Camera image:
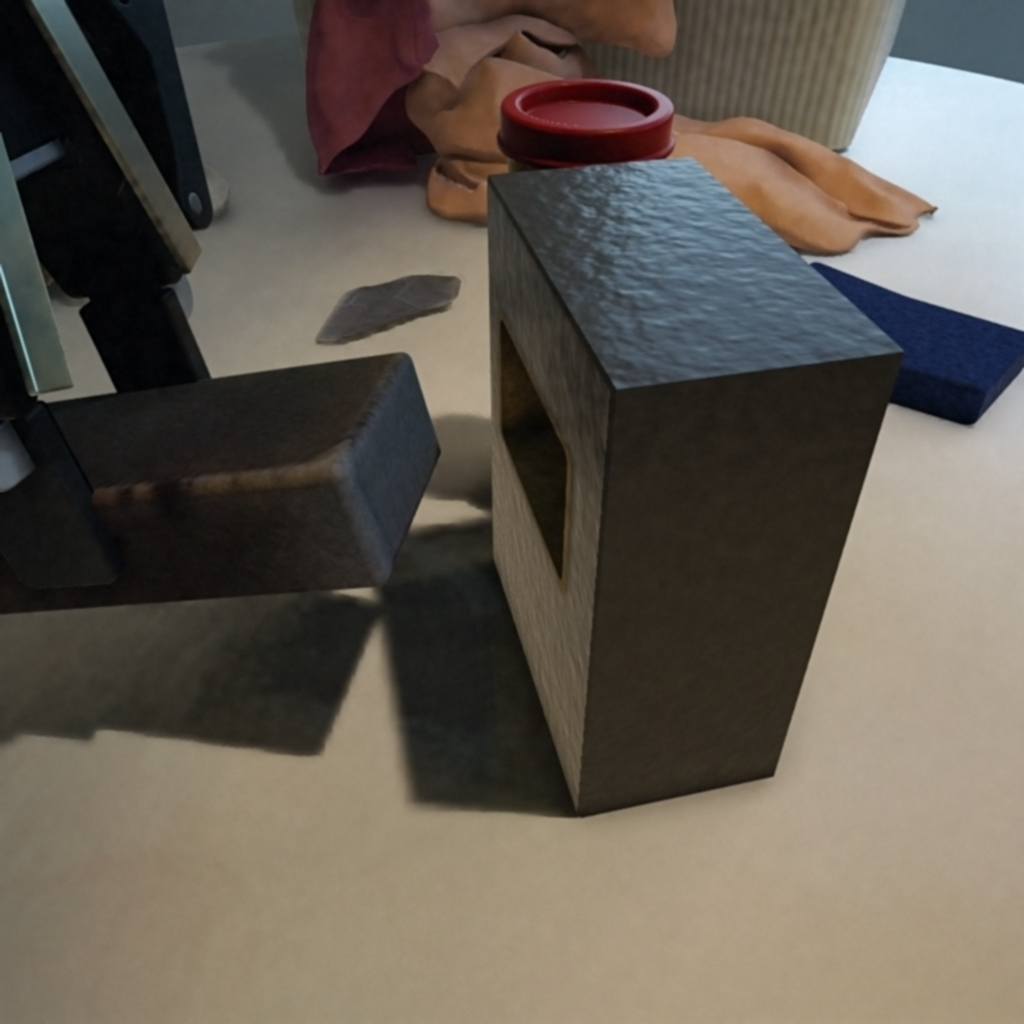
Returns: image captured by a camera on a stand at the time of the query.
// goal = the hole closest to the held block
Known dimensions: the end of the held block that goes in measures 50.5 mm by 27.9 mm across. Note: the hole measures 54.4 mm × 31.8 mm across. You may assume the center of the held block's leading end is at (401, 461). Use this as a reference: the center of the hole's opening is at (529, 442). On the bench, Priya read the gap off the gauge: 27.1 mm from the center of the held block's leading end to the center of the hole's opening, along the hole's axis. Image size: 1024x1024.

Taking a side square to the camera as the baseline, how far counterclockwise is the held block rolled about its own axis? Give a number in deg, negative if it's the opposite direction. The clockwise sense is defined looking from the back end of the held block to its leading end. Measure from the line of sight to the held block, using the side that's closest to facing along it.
-30

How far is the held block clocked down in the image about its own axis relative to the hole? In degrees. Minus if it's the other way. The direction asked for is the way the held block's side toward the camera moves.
-7

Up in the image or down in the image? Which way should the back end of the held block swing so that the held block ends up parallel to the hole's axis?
down

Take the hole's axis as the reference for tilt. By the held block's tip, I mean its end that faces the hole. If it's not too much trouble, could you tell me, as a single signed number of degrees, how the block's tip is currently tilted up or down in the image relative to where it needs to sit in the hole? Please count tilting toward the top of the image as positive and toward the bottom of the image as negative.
-2°

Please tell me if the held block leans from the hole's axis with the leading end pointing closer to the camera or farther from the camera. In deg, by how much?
closer, 26°

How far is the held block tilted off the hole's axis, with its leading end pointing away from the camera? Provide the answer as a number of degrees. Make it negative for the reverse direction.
-26
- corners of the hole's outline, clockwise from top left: (500, 314), (567, 457), (561, 585), (501, 432)
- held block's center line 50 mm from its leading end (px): (190, 484)
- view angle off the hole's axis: 78°
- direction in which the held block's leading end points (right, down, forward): [0.96, -0.09, -0.27]
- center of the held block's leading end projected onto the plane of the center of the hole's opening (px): (529, 443)
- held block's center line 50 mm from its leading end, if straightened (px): (147, 496)
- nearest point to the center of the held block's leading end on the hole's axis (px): (401, 460)
